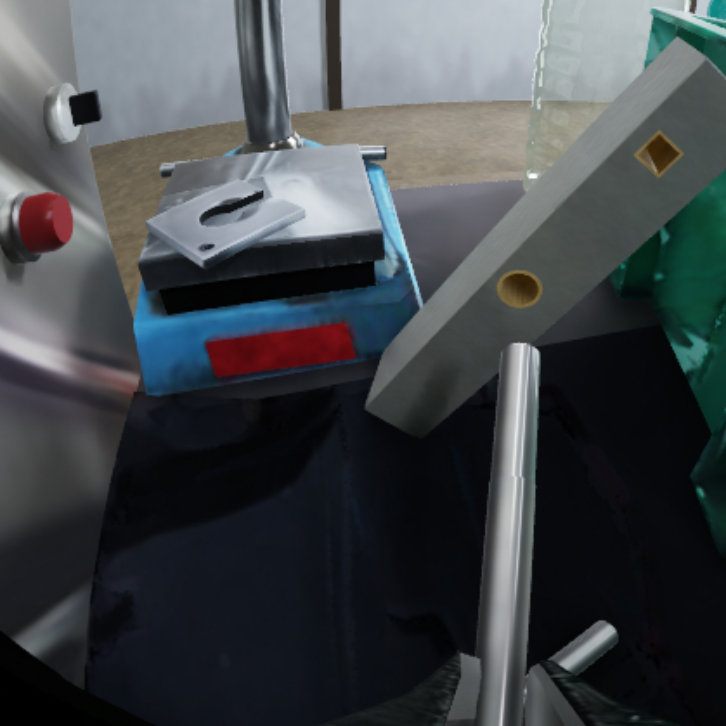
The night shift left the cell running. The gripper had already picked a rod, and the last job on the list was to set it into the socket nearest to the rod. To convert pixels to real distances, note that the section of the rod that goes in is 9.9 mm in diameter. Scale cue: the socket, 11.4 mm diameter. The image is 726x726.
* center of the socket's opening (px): [519, 289]
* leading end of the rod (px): [520, 351]
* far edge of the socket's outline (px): [518, 304]
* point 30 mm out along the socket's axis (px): [513, 356]
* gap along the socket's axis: 31 mm
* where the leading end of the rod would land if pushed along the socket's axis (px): [525, 283]
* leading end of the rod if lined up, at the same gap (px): [513, 358]
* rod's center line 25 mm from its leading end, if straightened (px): [515, 426]
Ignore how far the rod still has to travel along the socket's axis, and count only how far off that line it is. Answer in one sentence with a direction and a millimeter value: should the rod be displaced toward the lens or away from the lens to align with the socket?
It should be displaced 2 mm away from the lens.
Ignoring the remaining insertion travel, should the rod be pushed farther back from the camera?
Yes.
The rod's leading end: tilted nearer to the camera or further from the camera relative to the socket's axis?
nearer
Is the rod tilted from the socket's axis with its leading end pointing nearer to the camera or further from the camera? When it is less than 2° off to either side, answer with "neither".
nearer
